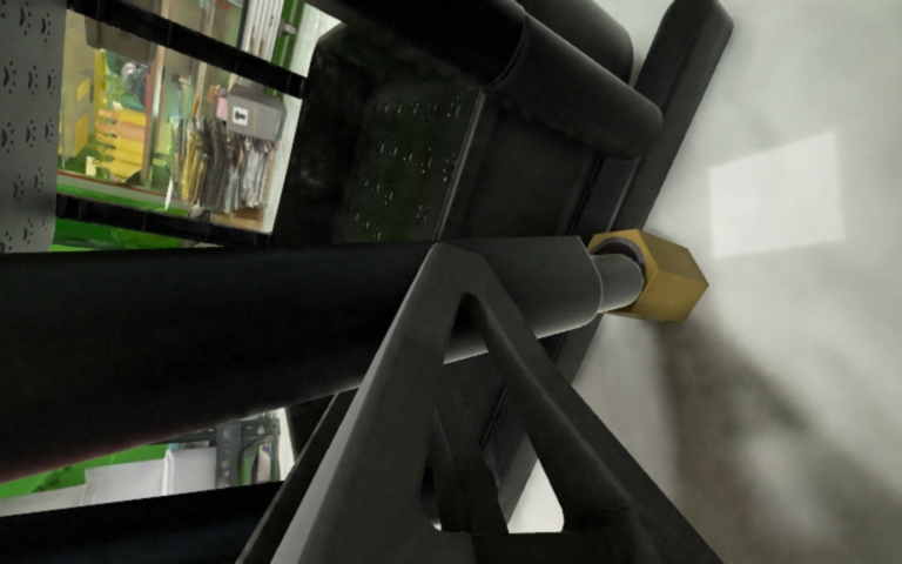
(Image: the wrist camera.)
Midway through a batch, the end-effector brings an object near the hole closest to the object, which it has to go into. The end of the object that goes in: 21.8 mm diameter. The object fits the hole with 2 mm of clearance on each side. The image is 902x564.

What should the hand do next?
Swing the object's tail end 12.2° toward the top of the picture and 7.1° to the far side, pivoting on its leading end. Shift the object 3.0 mm toward the top of the picture and 10.3 mm to the far side. Then slide it straight in.
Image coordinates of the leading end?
[617, 280]
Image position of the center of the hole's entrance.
[611, 271]
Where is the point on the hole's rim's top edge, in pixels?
[620, 242]
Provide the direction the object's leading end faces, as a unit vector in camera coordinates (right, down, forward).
[0.79, -0.09, 0.60]
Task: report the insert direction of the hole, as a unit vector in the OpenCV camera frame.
[0.83, 0.15, 0.54]
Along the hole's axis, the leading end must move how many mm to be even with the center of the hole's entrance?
8.8 mm
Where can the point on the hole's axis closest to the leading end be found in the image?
[598, 268]
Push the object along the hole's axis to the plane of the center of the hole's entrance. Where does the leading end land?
[629, 283]
